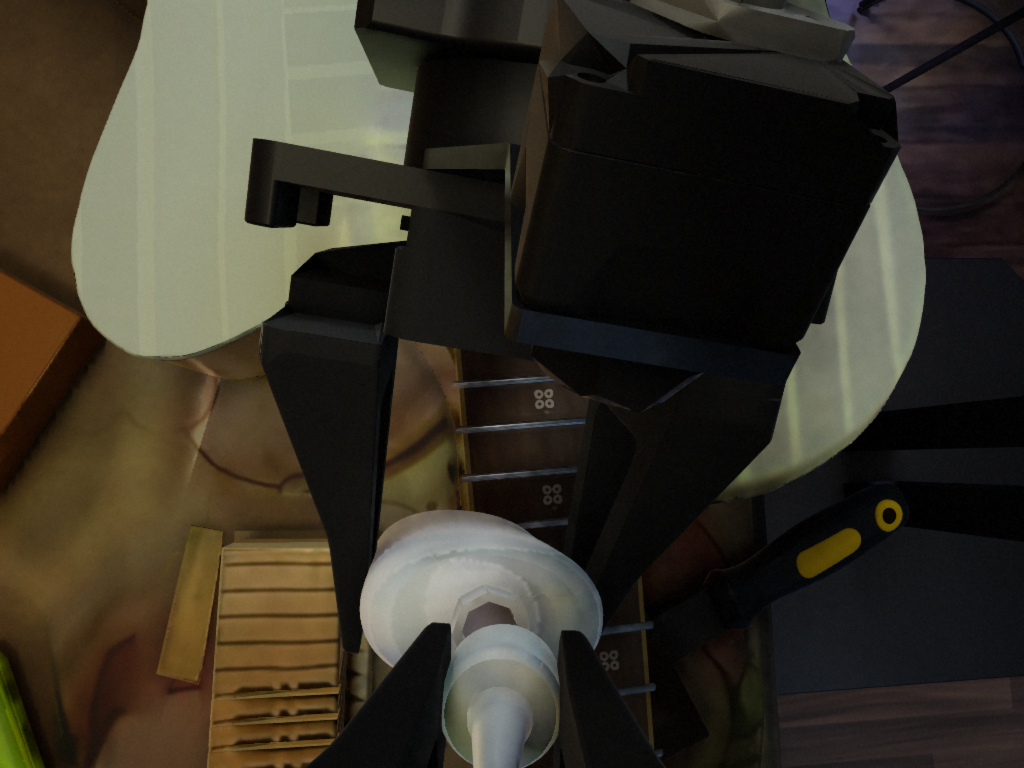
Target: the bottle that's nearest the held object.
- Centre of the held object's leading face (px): [503, 681]
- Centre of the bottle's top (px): [490, 631]
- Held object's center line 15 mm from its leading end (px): [499, 726]
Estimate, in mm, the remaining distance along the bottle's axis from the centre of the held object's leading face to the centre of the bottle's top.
Hard to tell when looking along the axis: roughly 4 to 18 mm. A look from the side would help.
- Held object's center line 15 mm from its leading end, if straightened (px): [517, 715]
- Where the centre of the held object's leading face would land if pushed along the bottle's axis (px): [493, 657]
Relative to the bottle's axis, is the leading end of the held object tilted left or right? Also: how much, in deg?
9° right
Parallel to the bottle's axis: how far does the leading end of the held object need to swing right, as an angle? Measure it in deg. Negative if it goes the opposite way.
-9
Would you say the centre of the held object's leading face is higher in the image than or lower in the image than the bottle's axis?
Lower
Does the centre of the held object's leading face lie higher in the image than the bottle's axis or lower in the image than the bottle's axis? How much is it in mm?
4.1 mm lower
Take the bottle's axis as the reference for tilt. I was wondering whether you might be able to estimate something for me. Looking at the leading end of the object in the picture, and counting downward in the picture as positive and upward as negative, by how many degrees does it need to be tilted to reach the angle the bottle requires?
+5°
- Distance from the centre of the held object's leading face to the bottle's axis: 4.1 mm
